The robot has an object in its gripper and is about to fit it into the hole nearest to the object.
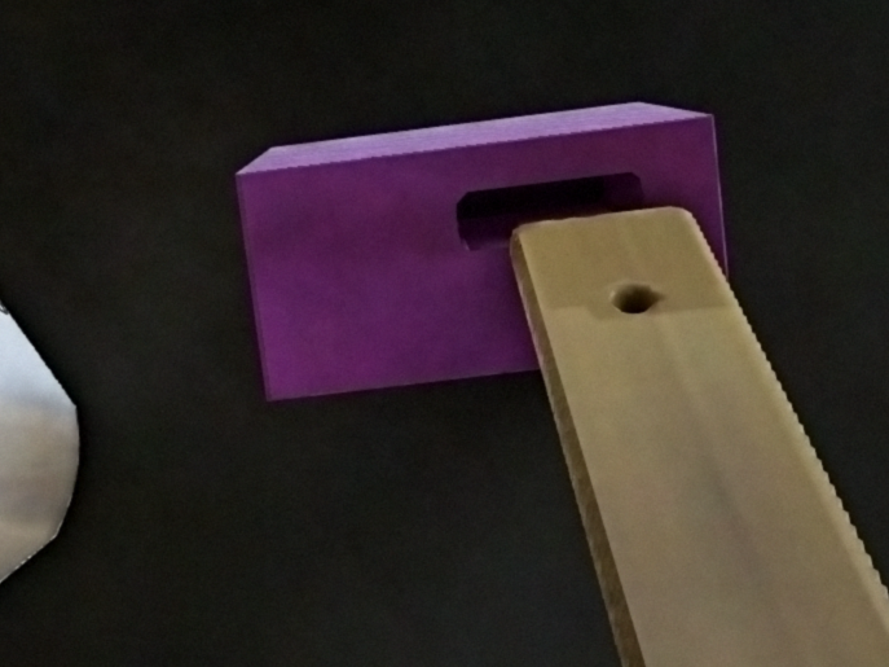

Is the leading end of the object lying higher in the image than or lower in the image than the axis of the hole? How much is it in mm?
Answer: Lower, 1.8 mm
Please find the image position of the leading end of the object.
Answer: (598, 229)
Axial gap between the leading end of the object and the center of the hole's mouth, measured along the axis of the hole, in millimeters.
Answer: Can't tell exactly when looking along the axis: about 0 to 11 mm. A side view would settle it.
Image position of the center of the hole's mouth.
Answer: (550, 211)
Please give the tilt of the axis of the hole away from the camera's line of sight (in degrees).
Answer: 11°
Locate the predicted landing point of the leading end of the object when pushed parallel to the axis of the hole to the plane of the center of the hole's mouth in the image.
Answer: (593, 225)
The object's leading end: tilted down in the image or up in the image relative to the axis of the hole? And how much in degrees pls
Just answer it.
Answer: Up, 23°
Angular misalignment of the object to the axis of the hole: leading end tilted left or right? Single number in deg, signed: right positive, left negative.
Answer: -2
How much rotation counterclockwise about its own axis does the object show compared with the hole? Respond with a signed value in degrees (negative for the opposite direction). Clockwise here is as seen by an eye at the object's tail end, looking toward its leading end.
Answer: -1
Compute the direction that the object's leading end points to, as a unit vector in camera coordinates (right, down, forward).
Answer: [-0.02, -0.50, 0.87]
